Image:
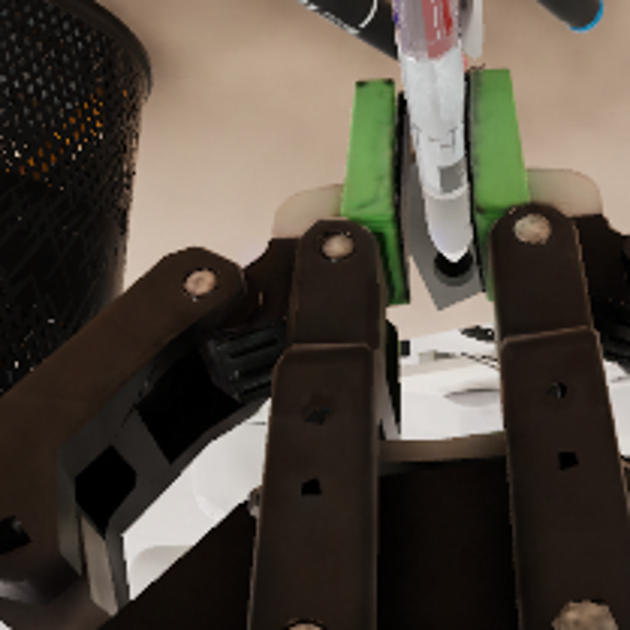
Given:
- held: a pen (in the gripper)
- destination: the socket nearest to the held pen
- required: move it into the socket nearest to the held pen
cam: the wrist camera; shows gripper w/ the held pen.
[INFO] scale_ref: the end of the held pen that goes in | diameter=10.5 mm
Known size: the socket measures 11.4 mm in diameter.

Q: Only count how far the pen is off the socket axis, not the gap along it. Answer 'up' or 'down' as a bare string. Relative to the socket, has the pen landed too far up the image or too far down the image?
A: up
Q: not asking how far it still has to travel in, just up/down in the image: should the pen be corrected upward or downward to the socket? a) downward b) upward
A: a
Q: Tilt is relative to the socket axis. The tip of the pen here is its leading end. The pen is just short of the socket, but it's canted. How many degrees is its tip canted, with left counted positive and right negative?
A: -3°
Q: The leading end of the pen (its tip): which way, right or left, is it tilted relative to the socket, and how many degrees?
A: Right, 3°
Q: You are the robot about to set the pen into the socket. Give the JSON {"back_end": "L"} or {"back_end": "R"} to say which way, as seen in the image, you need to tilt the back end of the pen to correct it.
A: {"back_end": "R"}
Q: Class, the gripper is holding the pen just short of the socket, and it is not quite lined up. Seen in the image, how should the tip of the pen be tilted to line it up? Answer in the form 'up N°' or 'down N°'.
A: up 26°
